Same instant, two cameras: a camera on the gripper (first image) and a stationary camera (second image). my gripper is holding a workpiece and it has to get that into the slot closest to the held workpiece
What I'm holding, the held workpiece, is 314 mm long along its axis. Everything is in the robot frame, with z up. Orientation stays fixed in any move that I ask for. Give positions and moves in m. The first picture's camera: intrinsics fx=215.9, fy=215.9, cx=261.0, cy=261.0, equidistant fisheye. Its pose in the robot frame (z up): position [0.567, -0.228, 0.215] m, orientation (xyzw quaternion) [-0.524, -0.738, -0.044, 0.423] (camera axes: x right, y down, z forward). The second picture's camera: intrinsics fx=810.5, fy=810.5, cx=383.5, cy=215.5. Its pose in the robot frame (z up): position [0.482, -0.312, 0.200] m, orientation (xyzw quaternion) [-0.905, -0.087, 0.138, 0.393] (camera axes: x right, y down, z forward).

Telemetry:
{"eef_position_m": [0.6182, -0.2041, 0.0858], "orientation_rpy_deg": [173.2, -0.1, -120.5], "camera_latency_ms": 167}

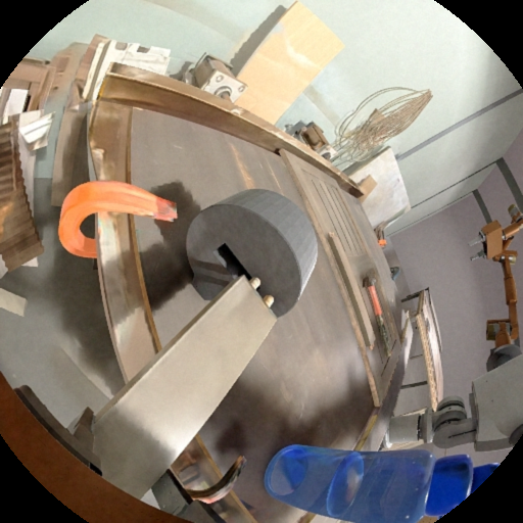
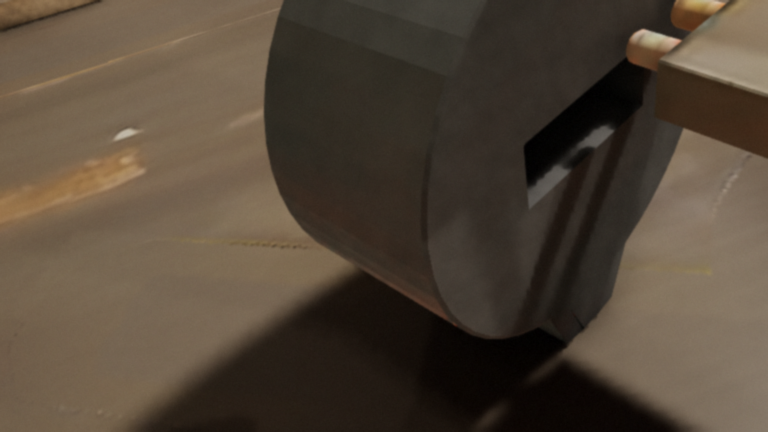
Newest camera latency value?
167 ms
